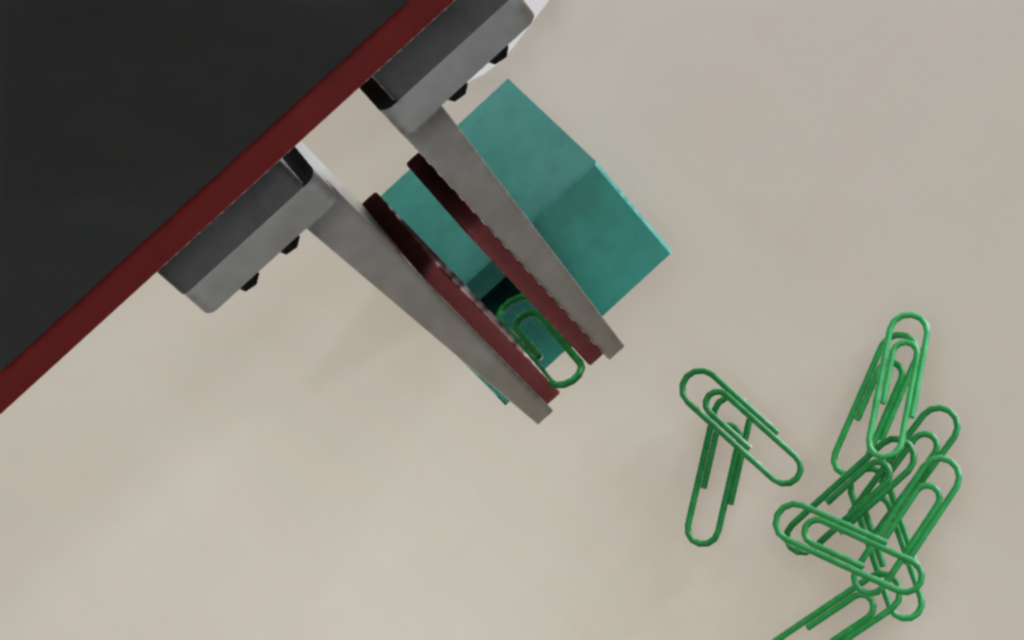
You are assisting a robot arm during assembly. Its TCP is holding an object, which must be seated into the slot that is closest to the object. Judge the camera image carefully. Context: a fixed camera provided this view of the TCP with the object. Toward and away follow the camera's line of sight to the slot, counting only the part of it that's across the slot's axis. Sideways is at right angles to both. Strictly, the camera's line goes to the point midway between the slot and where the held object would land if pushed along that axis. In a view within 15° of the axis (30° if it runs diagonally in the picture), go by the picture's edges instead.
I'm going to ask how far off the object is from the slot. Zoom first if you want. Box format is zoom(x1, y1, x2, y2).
zoom(440, 230, 600, 390)
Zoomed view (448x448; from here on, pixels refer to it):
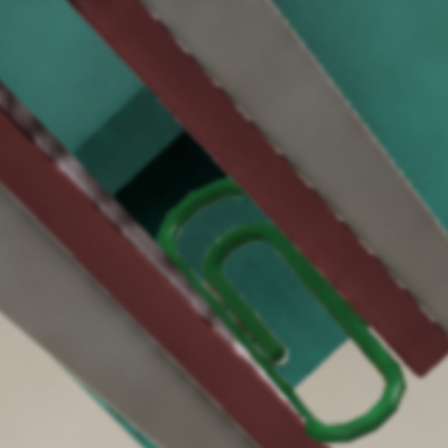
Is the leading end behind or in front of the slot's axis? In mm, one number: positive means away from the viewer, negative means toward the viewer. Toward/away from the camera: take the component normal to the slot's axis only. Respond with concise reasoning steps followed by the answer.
Leading end at (191,197), slot at (152,203)
Gap along the axis ≈ 2.4 mm
Pushed straight in, it lands at (176,180)
Its miss has a component of 1.2 px toward the viewer
Scale that way ≈ 12.56 px/mm
Offset = 1.2 / 12.56 = 0.1 mm
So: -0.1
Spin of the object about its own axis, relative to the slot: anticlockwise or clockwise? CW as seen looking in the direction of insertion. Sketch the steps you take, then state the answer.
Across its leading end, its midline runs from (151,223) to (230,170)
Matched to the slot, that would run from (155,229) to (226,165)
So it's rolled about 10° clockwise
So: clockwise
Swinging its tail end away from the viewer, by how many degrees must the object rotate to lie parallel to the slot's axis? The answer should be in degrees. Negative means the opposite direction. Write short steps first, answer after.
If it were straight, the object would be seen about 37° from end-on
It's seen about 36° from end-on
Its tail end leans 37 - 36 = 1° toward the viewer, so its leading end points away from the viewer
So: +1
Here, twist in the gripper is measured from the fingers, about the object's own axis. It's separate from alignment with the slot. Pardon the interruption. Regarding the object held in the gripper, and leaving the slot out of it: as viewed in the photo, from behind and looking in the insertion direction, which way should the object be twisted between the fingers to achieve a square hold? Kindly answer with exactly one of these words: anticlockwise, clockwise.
anticlockwise
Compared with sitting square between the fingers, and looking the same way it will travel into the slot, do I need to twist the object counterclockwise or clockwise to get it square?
counterclockwise
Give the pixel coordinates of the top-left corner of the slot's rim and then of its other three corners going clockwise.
(60,244), (199,115), (242,161), (104,289)
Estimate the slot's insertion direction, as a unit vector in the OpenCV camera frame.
[-0.40, -0.46, 0.79]
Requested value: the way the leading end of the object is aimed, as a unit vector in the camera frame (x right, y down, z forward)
[-0.38, -0.45, 0.81]
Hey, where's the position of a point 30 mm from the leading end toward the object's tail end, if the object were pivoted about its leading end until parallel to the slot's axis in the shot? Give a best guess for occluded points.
(394,427)
